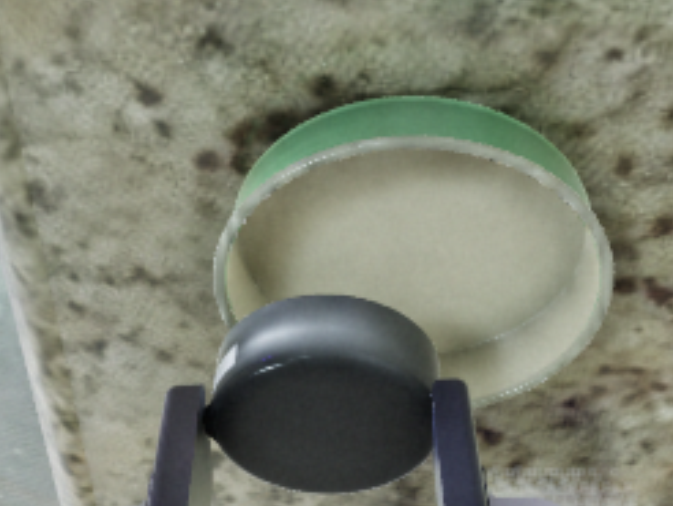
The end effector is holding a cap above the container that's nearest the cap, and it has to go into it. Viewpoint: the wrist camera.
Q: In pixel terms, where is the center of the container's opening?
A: (412, 294)
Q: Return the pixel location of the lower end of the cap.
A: (328, 367)
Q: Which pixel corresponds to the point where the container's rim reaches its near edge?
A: (420, 150)
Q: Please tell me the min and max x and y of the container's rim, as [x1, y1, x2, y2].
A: [225, 150, 601, 410]
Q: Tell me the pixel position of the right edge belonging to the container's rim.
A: (601, 299)
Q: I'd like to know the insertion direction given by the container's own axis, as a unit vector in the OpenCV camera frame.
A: [0.03, -0.63, 0.78]
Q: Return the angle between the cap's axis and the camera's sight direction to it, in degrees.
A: 52°
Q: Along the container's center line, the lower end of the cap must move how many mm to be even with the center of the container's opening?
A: 12.2 mm
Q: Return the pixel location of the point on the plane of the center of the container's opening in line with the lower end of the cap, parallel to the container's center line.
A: (331, 315)
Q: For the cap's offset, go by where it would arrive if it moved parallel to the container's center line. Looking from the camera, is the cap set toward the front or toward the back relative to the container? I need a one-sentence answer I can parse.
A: It is set toward the back.
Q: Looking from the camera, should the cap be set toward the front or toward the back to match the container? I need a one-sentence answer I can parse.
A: It should be set toward the front.
